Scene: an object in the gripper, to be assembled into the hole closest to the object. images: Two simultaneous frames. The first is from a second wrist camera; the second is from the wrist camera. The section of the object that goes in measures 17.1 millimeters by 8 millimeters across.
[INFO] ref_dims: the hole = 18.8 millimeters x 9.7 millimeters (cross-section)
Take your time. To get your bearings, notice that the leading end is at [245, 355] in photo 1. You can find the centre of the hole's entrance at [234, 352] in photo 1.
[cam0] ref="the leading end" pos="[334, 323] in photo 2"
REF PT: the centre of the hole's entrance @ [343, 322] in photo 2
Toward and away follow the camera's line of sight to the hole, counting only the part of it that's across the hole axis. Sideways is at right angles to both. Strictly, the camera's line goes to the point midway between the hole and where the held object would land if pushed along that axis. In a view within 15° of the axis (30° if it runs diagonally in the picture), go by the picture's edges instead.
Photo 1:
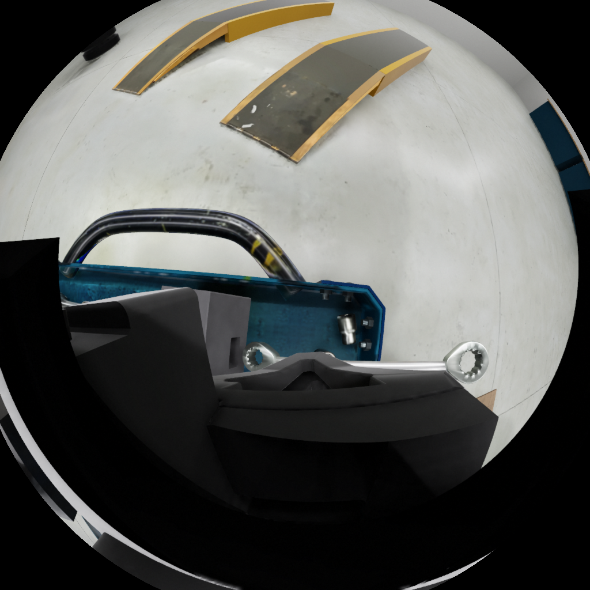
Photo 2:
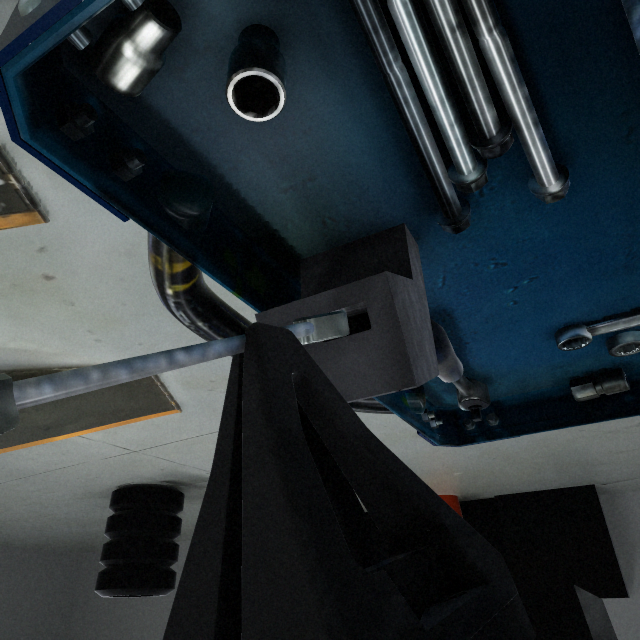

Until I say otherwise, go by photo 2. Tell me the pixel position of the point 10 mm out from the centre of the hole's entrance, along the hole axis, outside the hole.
[332, 322]
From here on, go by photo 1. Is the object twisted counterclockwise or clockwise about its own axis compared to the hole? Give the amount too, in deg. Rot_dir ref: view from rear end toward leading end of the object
Clockwise, 7 deg
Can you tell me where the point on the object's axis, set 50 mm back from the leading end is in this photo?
[331, 362]
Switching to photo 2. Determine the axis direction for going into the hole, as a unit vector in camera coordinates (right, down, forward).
[0.40, 0.00, 0.92]
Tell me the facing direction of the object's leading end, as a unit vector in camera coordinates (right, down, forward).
[0.49, -0.10, 0.86]
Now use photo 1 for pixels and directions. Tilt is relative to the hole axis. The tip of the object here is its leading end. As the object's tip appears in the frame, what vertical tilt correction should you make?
Tip tilted up
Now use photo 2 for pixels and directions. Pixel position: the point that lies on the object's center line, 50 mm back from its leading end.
[237, 346]
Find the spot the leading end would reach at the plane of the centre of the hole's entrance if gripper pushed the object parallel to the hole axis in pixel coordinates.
[343, 323]
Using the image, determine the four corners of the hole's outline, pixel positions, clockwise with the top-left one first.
[316, 316], [364, 301], [372, 328], [322, 343]
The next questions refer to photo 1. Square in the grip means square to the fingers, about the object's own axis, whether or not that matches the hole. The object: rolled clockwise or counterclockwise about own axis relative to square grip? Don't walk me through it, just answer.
Clockwise
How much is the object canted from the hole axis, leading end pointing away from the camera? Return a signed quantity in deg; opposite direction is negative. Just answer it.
6
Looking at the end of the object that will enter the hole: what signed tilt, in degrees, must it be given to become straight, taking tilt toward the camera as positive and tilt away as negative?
6°
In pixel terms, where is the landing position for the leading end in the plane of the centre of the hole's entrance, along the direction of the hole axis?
[234, 352]
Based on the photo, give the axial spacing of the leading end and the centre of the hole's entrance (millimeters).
8 mm
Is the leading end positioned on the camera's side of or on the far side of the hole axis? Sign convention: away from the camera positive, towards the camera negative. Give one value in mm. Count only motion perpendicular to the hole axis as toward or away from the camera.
0
